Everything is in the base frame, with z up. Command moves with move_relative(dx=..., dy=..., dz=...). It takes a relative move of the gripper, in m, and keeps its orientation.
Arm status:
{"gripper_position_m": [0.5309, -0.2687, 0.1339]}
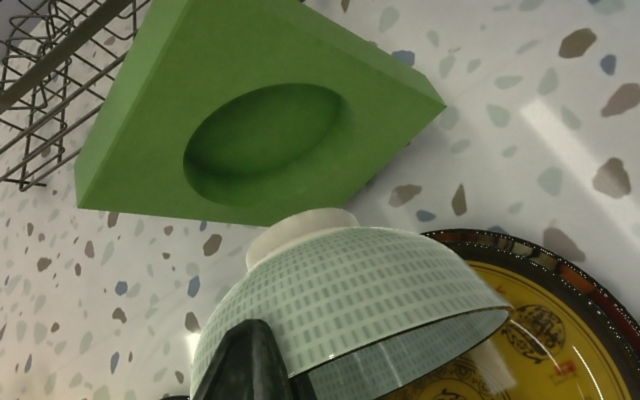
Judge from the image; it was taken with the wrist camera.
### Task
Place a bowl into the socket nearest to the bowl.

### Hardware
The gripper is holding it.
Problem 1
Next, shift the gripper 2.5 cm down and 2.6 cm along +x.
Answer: move_relative(dx=0.0260, dy=0.0000, dz=-0.0250)
